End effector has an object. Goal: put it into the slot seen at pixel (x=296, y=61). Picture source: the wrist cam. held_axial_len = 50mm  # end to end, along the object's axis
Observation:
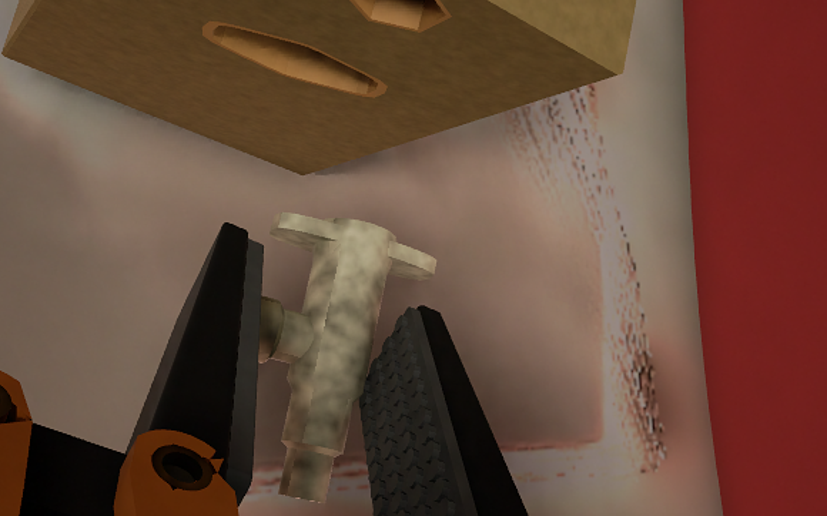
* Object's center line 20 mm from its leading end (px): (335,334)
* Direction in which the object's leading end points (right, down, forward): [0.19, -0.94, 0.27]
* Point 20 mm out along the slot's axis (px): (270,156)
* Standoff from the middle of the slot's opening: 30.6 mm
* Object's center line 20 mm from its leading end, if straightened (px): (332,335)
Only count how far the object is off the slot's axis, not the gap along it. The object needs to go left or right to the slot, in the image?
Left
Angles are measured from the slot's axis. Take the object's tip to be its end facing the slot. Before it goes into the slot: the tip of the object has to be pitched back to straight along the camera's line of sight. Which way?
Toward the lens
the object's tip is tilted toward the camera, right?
no
